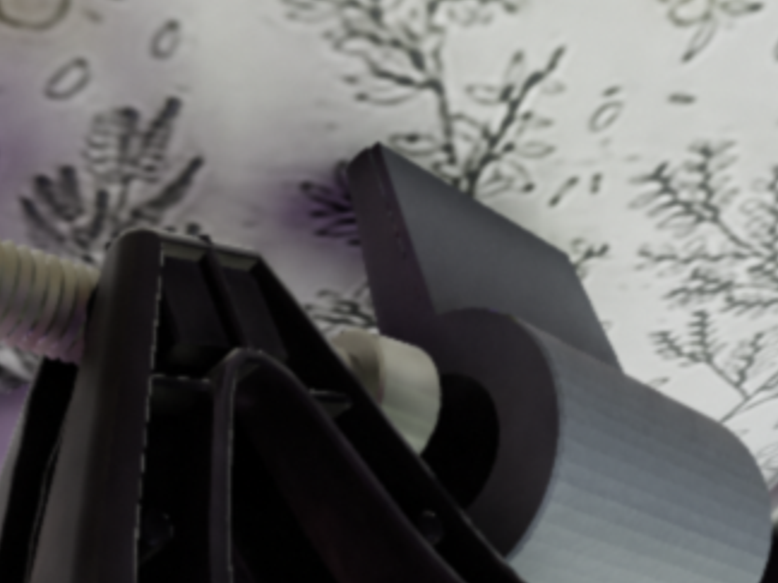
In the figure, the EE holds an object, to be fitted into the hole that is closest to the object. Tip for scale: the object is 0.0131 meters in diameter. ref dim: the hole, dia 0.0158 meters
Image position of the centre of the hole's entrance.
x=438, y=447
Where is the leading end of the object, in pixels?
x=400, y=411
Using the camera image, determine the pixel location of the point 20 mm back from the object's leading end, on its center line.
x=234, y=361
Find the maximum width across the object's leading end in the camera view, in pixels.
131
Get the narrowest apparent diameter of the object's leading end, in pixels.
81
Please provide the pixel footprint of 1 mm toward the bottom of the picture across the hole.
9.9
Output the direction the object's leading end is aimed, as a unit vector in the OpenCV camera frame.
[0.77, 0.27, 0.58]
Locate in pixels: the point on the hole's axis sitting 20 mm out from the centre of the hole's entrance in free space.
x=289, y=392
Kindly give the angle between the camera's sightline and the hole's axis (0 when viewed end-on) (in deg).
45.3
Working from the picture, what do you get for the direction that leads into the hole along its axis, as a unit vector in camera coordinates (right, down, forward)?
[0.71, 0.32, 0.63]
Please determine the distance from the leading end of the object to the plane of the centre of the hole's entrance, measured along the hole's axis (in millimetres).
4.4
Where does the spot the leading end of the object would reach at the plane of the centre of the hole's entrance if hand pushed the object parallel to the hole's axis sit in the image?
x=429, y=422
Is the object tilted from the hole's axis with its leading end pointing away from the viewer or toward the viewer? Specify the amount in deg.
3.8° toward
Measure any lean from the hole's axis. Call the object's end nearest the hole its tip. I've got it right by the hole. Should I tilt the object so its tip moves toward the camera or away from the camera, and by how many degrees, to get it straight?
Tip away from the camera, 3.8°
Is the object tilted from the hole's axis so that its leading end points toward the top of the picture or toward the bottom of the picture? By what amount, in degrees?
3.5° up
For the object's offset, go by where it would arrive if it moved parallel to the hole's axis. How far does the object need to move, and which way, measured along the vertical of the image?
2.1 mm toward the bottom
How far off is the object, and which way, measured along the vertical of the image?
2.1 mm toward the top
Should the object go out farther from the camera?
No
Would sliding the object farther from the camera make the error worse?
Yes
